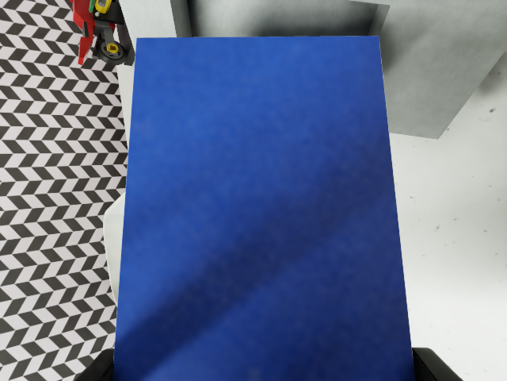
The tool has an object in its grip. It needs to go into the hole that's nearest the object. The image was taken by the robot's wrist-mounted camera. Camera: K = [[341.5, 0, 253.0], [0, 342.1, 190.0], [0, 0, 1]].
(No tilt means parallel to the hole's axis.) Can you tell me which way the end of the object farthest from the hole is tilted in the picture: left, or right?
Right
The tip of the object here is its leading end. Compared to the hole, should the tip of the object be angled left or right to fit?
Right.
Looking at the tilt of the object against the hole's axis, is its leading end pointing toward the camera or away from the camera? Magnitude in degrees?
Toward, 18°
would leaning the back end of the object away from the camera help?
no
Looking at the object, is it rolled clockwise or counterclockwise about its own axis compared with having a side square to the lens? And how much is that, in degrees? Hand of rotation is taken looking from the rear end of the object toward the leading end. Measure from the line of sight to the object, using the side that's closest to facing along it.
Clockwise, 1°
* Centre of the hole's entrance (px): (271, 53)
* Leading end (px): (256, 77)
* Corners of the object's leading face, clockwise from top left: (136, 37), (379, 35), (340, 105), (171, 106)
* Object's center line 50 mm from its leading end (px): (259, 211)
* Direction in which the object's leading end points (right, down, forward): [-0.01, -0.98, 0.22]
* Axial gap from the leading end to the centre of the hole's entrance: 14.8 mm
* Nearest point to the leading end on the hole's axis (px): (265, 78)
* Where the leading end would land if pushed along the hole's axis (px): (262, 51)
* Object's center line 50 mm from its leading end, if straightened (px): (230, 191)
